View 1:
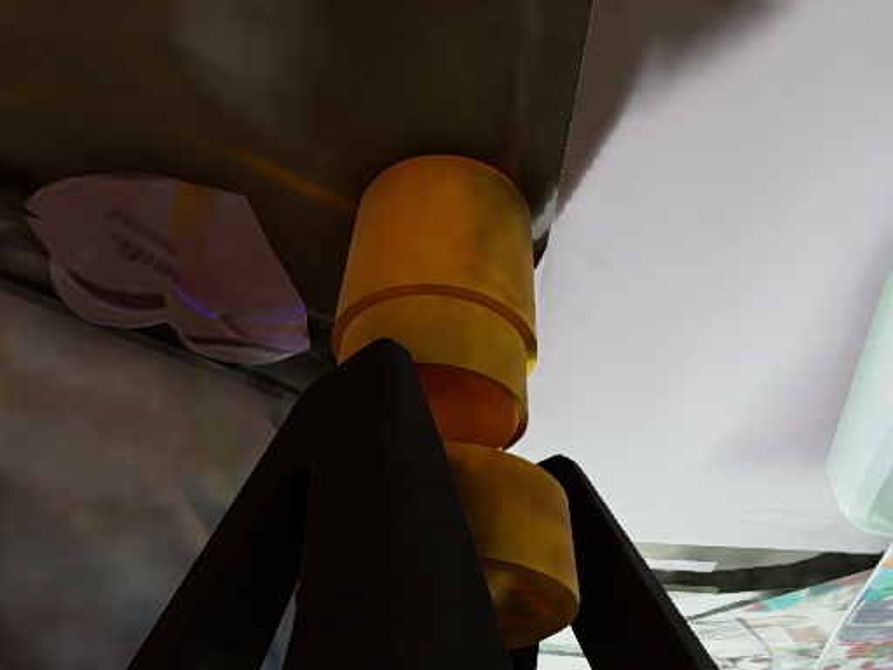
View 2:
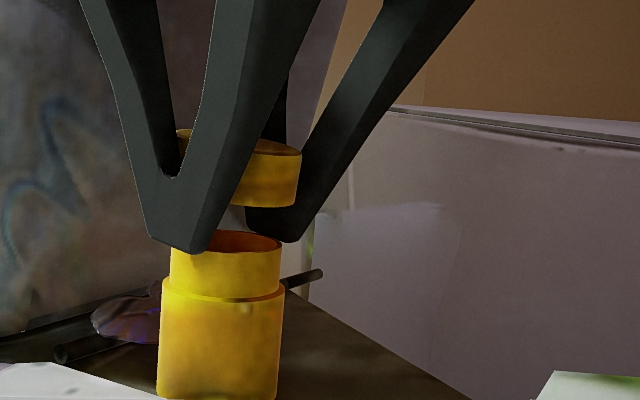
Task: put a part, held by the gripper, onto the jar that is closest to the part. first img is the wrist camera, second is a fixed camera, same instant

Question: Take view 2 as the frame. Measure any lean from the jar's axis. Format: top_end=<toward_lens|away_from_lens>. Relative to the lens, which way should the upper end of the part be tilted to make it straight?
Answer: top_end=away_from_lens
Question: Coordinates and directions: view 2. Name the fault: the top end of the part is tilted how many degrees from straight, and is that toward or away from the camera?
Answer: 2 degrees toward the camera
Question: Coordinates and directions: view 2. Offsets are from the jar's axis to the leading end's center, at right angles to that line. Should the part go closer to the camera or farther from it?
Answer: Farther
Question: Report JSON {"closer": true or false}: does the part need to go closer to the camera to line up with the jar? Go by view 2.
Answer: {"closer": false}
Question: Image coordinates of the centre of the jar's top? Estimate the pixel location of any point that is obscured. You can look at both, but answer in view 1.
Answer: x=428, y=420
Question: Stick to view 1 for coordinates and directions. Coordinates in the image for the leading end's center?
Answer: x=439, y=512
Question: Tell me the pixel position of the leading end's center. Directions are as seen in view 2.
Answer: x=230, y=191
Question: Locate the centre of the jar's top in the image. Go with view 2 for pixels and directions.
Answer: x=227, y=240
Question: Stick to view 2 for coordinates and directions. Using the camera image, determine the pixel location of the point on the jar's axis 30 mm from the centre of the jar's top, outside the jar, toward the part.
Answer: x=237, y=106
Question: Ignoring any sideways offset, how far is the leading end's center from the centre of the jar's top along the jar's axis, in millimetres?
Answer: 11.5 mm
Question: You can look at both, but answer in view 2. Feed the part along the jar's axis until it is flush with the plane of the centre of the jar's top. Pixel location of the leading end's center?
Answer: x=226, y=242
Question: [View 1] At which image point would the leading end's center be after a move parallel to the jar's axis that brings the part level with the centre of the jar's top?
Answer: x=445, y=422
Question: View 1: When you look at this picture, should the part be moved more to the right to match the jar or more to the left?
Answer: left
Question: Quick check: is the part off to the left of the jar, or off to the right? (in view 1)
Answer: It's off to the right.
